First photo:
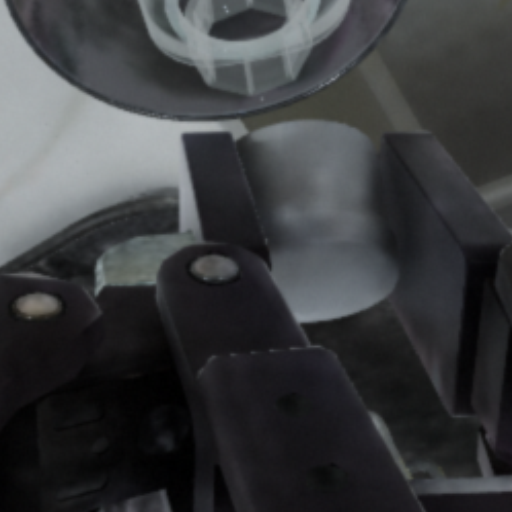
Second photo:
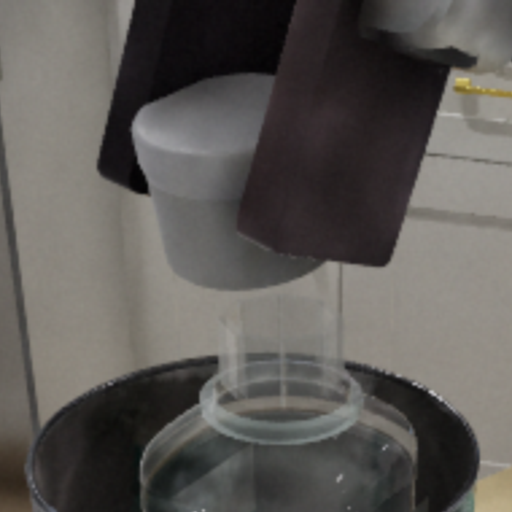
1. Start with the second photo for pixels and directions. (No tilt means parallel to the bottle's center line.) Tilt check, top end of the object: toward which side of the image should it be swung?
Right

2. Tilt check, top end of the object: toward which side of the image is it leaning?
Left

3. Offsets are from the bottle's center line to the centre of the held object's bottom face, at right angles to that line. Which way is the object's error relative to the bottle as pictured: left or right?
Left

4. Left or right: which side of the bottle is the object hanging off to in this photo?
left

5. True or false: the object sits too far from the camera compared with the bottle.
False

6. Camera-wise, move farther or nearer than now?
Farther

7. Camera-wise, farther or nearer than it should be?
Nearer

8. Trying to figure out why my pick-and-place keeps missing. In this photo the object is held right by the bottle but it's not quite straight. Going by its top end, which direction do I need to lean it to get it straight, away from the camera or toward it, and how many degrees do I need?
Away from the camera, 10°

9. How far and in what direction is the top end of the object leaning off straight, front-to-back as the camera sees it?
10° toward the camera
